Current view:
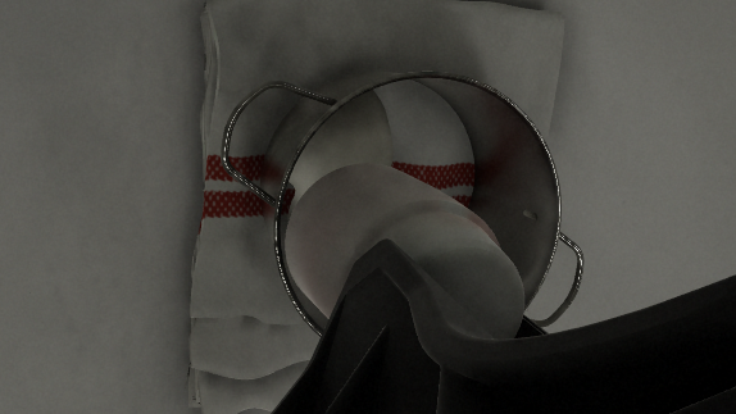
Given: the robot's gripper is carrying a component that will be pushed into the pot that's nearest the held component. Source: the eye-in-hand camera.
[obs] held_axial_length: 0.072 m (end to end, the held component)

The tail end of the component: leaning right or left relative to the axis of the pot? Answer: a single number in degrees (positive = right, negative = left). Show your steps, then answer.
Leading end at (363, 239)
10 mm back along its center line: (371, 249)
If it were straight, that would be at (372, 248)
The difference has a component of 0.7 px left
At about 3.51 px/mm, that's 0.7 / 3.51 = 0.2 mm
Its tail end leans asin(0.2 / 10) = 1° that way, so its leading end points right
Answer: -1
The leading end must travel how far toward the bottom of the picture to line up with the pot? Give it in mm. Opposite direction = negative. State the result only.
-0.1
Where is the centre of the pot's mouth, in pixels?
(425, 223)
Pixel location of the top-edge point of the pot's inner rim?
(425, 77)
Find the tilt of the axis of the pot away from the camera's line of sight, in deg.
24
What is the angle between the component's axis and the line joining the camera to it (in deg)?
22
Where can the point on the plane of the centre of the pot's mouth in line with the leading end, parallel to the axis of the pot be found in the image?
(353, 229)
